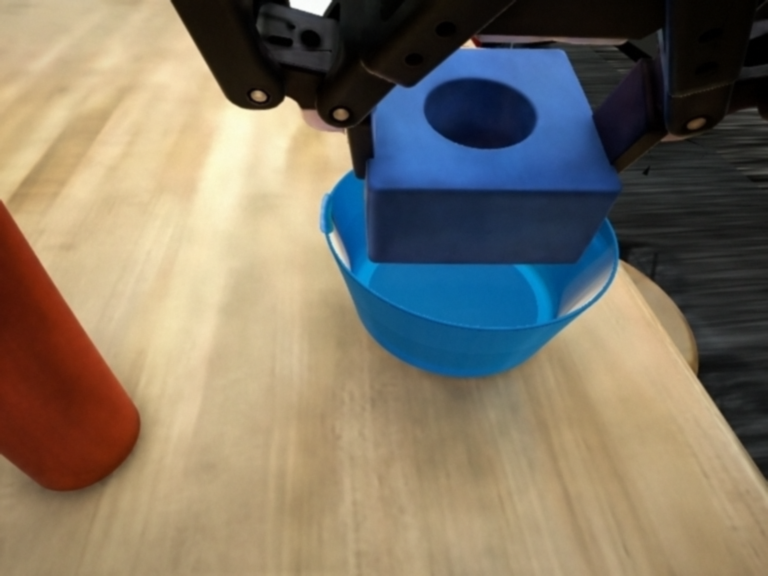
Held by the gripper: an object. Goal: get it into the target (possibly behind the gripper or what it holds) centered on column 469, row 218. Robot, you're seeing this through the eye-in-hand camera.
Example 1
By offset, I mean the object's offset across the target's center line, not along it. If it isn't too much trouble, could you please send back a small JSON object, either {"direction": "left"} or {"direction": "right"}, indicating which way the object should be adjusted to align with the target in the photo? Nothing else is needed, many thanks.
{"direction": "right"}
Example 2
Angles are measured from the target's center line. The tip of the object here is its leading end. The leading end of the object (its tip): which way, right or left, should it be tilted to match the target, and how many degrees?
Right, 1.6°
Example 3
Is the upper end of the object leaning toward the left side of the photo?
No
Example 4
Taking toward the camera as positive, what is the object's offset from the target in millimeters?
-2 mm
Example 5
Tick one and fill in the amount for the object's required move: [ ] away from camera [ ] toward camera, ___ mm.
Toward camera, 2 mm
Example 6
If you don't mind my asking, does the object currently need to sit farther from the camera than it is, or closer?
closer
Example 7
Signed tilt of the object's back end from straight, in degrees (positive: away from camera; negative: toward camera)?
-9.6°
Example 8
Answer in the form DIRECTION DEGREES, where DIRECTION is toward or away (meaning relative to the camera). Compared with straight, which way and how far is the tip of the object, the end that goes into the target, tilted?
away 9.6
